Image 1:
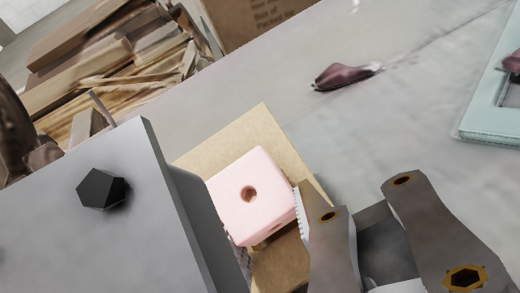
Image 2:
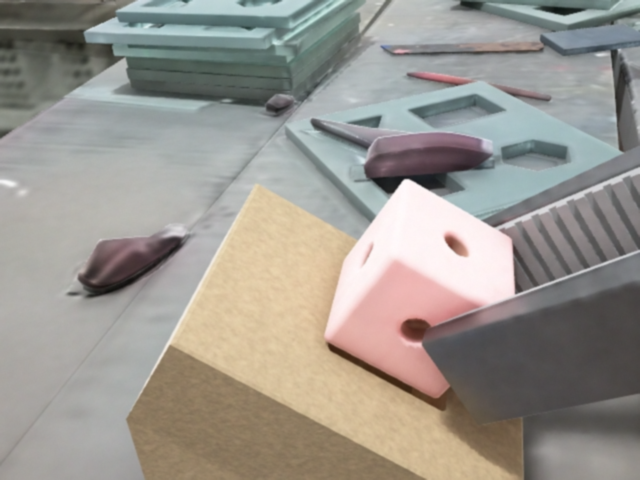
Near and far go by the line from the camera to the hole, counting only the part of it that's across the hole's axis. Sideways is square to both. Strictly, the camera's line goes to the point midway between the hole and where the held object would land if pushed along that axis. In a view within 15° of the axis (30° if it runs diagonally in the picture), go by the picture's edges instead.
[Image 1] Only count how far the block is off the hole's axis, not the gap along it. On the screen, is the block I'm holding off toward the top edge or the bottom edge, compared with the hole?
top
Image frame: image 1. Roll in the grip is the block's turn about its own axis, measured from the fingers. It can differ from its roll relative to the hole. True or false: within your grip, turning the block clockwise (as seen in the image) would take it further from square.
False
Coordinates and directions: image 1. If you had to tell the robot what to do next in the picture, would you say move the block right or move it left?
I'd say move it right.
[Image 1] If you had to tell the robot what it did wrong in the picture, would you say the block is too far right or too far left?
I'd say it's too far left.
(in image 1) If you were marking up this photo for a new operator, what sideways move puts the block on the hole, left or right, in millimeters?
Right, 0.8 mm
